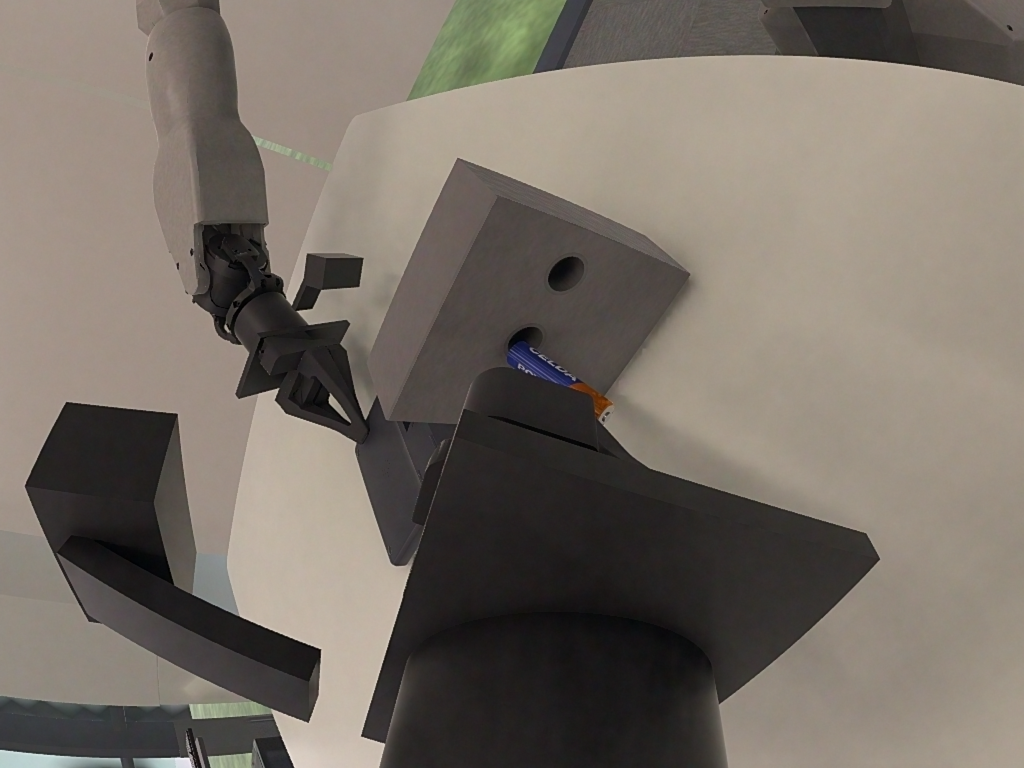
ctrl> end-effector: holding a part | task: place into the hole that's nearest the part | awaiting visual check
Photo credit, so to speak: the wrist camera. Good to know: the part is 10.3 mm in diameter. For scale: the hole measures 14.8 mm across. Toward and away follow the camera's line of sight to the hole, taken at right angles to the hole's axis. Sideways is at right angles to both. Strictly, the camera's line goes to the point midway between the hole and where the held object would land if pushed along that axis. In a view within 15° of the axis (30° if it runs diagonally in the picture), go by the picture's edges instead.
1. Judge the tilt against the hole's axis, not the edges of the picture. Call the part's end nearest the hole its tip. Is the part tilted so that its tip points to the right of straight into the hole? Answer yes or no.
no

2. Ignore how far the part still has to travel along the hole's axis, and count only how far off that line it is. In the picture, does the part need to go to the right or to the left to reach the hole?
It needs to go to the right.

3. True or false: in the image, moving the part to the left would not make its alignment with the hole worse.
False
